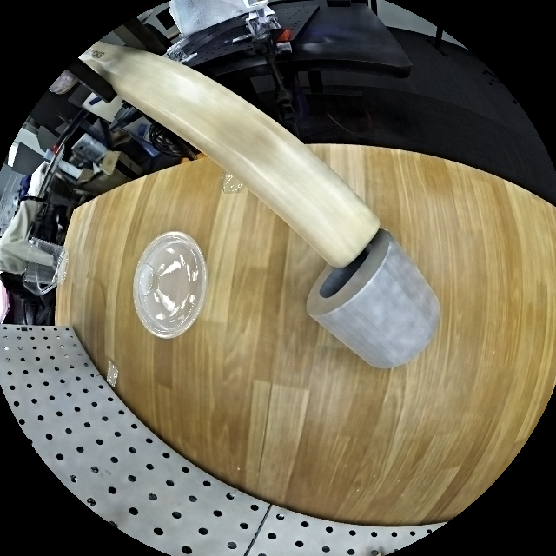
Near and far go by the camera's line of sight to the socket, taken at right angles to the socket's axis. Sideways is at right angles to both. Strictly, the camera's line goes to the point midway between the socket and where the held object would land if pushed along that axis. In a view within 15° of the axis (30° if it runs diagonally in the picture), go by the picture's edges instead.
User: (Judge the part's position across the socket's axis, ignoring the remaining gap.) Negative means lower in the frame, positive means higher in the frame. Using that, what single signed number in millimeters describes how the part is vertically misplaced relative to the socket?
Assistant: +10 mm

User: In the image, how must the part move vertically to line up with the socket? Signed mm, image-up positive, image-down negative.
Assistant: -10 mm

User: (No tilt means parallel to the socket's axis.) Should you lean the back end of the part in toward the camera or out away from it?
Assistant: away

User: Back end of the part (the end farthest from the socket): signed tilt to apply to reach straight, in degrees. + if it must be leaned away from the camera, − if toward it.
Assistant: 5°

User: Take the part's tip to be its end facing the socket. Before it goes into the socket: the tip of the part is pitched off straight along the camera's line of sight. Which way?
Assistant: Away from the lens
